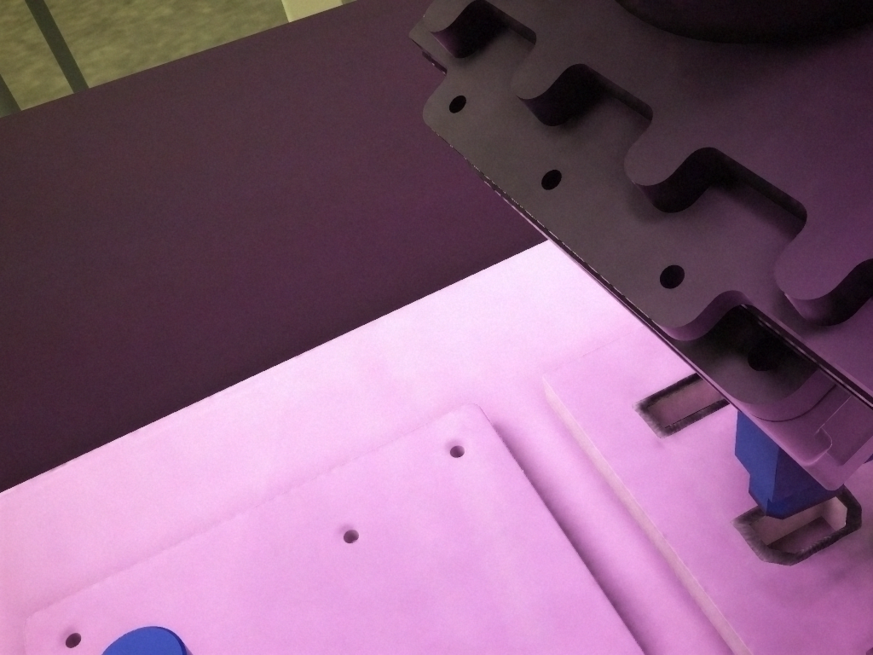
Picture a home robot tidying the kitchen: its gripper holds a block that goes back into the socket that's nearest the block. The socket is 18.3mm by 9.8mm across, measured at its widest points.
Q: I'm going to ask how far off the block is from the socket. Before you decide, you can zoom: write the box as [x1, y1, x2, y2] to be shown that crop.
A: [673, 430, 873, 630]
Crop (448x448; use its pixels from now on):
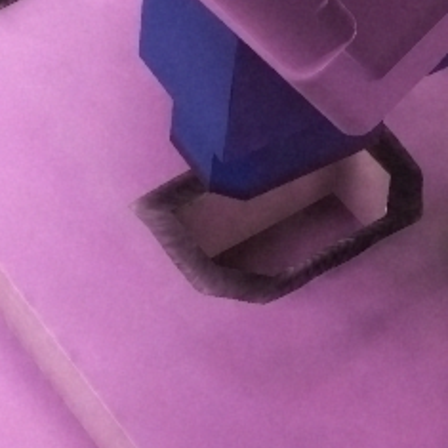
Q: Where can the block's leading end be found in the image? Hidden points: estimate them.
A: (283, 136)
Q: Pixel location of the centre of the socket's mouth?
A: (292, 204)
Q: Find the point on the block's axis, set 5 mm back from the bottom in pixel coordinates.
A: (288, 101)
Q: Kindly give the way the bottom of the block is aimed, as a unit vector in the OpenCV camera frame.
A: [0.16, 0.70, 0.70]
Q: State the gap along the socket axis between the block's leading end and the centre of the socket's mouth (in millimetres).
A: 12.2 mm
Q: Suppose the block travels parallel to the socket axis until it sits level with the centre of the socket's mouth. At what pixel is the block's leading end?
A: (275, 217)
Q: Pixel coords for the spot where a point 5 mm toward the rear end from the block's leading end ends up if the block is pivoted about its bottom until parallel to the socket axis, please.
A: (286, 101)
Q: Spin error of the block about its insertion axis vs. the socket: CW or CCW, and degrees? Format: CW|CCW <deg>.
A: CW 3.7
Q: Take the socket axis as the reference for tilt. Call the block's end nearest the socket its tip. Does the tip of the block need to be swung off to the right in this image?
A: Yes.
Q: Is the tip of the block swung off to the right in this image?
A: No.
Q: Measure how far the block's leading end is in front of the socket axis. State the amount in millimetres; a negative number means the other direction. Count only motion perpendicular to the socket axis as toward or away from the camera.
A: +1.5
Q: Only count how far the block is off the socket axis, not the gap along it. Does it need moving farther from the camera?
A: Yes.
